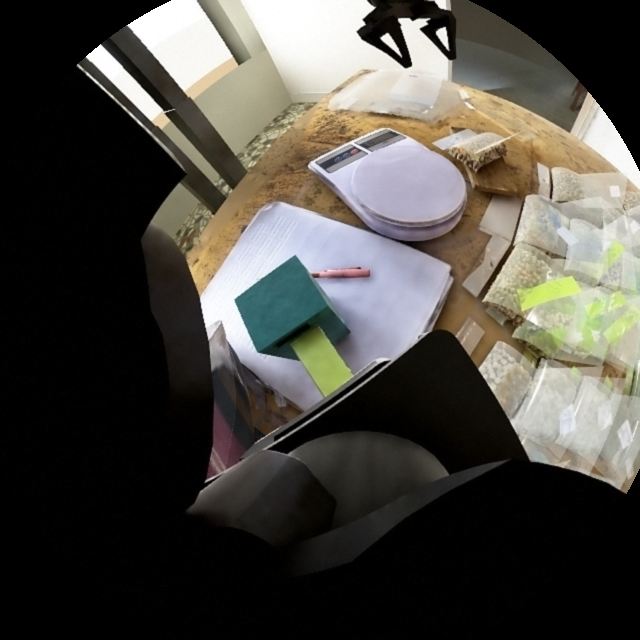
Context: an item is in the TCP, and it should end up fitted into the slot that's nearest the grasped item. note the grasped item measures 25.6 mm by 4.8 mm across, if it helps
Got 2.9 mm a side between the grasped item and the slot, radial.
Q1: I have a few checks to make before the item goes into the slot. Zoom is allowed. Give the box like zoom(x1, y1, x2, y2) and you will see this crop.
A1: zoom(240, 300, 360, 420)
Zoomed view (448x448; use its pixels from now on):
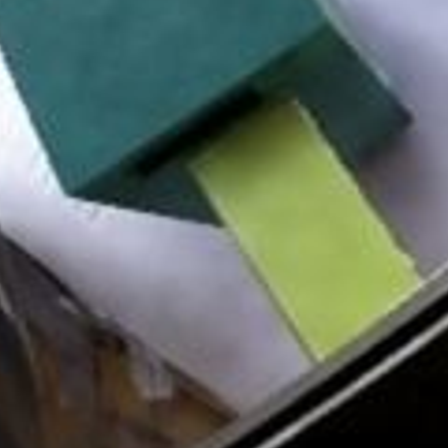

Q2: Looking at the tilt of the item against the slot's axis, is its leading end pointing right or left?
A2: left

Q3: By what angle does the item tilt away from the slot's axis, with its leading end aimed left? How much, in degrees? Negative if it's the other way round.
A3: +3.4

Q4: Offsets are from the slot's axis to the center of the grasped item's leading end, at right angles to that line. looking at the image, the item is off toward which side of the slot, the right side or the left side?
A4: the right side

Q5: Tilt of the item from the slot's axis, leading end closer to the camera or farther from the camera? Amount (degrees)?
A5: 6.1 deg farther

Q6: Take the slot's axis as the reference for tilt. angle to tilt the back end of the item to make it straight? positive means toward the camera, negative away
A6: -6.1°

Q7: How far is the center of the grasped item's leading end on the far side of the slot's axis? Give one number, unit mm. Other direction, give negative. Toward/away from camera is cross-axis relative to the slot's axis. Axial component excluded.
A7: +4.2
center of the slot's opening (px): (193, 135)
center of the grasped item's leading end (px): (239, 129)
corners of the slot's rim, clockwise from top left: (119, 173), (250, 86), (267, 97), (142, 179)
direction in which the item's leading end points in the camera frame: [-0.53, -0.74, 0.43]
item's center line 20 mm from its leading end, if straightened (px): (287, 214)
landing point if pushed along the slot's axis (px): (234, 120)
